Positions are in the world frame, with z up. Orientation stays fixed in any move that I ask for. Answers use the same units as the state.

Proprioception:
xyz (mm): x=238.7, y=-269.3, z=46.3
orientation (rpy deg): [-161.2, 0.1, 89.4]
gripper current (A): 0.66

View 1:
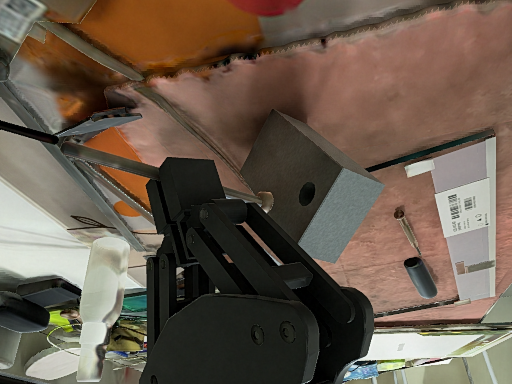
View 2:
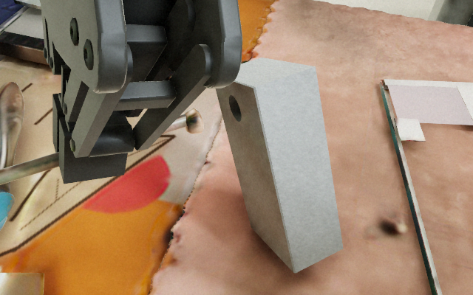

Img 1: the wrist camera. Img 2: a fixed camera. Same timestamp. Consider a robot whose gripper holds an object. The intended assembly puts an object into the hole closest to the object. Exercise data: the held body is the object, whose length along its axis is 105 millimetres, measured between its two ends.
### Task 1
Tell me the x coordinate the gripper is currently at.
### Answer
238.7
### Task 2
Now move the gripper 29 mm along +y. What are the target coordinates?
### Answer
x=238.7, y=-240.3, z=46.3
